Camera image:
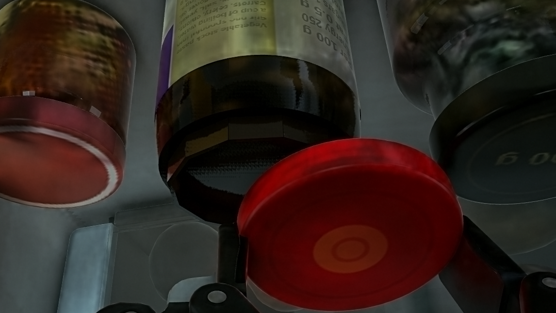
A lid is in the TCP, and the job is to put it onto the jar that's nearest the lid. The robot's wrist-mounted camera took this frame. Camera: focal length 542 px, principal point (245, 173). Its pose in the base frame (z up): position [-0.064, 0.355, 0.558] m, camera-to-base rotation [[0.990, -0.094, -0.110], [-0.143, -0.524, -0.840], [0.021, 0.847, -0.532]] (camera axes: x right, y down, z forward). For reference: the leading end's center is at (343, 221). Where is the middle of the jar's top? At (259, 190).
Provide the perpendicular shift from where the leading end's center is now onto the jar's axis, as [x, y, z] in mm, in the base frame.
[-24.8, 1.6, 0.0]
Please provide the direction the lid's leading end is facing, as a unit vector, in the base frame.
[-0.05, -0.27, -0.96]
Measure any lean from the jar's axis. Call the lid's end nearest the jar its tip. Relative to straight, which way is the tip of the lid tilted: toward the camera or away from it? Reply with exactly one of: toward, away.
away
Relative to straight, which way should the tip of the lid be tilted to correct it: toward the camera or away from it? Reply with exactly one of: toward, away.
toward
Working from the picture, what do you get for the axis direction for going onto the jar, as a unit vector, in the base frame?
[0.00, 0.00, -1.00]
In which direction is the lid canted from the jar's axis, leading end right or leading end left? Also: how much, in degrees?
Left, 3 deg
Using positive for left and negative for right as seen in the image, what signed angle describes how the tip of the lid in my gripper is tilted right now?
3°
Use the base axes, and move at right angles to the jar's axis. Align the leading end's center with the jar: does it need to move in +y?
Yes
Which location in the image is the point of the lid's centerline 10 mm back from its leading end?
(349, 247)
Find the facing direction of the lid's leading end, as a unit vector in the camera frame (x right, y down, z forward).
[-0.03, -0.67, 0.74]
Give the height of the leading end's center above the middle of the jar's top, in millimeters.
12.4 mm
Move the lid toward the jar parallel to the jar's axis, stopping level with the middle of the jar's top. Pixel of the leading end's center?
(339, 185)
